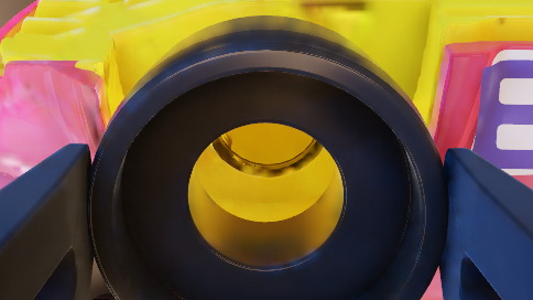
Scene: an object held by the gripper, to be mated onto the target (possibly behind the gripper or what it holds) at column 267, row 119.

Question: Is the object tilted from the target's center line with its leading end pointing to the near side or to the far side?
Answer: Far side

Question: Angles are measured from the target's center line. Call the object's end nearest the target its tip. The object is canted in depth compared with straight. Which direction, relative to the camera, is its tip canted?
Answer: Away from the camera

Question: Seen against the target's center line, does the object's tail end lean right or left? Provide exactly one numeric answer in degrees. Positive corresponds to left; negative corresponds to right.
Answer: -0.3

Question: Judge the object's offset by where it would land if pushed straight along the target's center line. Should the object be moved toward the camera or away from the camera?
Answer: toward the camera

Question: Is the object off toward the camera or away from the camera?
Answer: away from the camera
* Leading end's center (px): [264, 156]
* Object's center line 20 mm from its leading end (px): [265, 212]
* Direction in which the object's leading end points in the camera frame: [0.05, -0.29, 0.95]
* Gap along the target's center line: 4 mm
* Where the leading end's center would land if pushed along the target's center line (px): [264, 147]
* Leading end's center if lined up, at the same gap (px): [267, 127]
